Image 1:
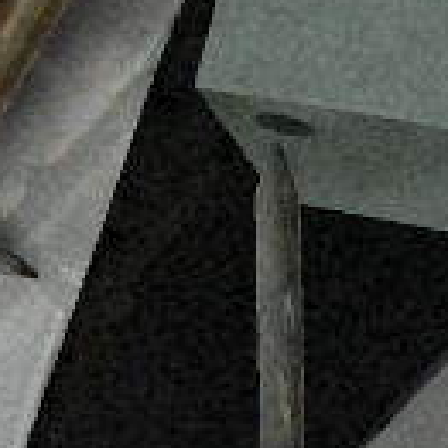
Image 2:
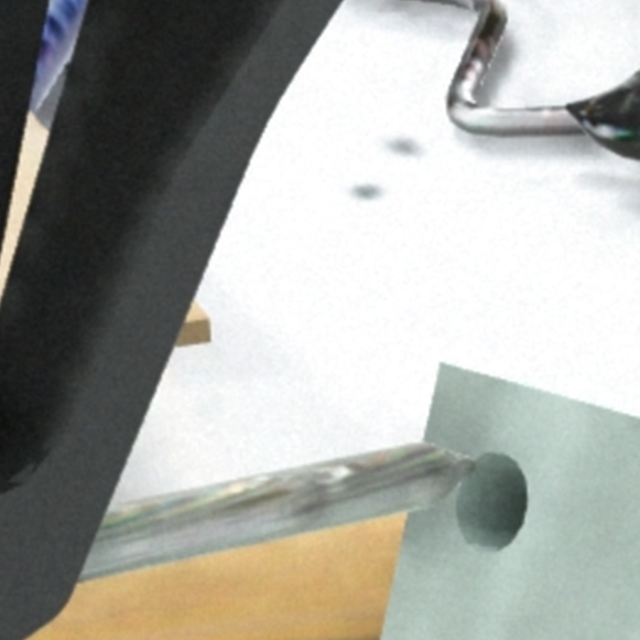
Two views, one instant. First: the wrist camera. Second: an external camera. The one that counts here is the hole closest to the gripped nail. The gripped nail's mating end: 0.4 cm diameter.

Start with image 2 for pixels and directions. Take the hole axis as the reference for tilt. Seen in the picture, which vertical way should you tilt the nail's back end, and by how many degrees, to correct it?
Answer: Up, 12°
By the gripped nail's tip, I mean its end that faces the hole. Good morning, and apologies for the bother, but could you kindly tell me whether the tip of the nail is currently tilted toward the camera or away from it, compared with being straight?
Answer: Away
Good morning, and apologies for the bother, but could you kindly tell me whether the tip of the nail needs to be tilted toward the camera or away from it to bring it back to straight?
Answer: Toward
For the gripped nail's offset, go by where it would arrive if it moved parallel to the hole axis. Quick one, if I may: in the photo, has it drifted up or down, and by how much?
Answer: Up, 2 mm
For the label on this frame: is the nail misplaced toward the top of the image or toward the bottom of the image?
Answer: Top
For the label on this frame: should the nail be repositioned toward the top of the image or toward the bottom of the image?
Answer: Bottom
